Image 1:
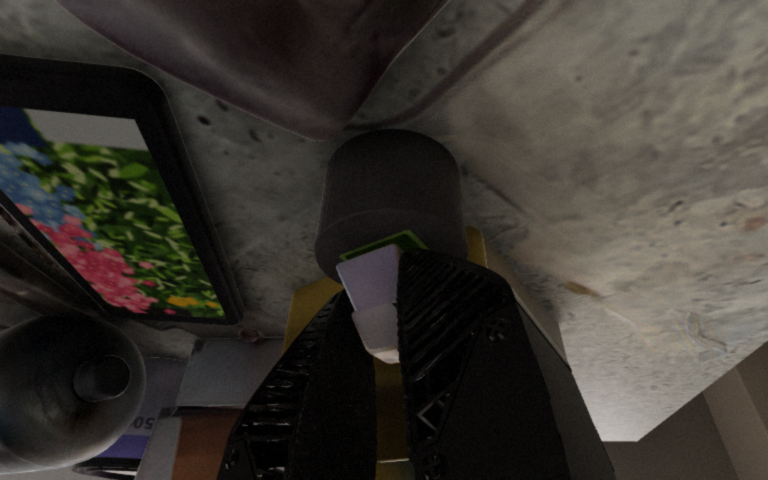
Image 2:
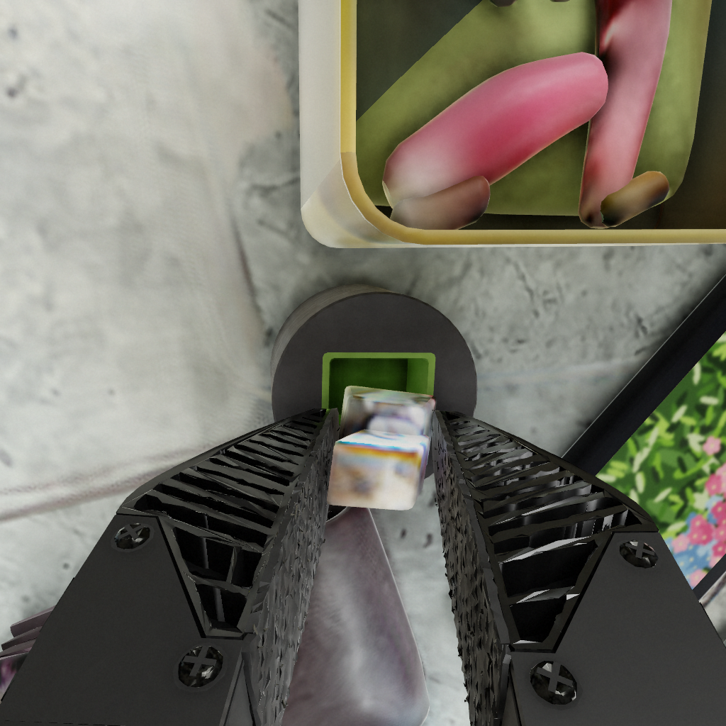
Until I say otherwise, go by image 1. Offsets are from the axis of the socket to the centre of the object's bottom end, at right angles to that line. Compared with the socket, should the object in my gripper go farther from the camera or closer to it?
It should go farther from the camera.
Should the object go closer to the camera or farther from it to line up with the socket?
Farther
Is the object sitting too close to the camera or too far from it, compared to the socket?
Too close
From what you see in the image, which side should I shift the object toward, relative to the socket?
The right
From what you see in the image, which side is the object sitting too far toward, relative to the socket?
The left
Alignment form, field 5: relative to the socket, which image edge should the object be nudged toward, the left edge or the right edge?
Right edge
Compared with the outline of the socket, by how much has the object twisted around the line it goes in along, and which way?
Clockwise, 6°.
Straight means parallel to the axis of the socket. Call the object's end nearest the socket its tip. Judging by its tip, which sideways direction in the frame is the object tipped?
Left
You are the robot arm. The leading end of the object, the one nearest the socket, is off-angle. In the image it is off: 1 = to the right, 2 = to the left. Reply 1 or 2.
2
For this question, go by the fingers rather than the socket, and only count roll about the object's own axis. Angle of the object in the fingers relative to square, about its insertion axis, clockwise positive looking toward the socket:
+7°
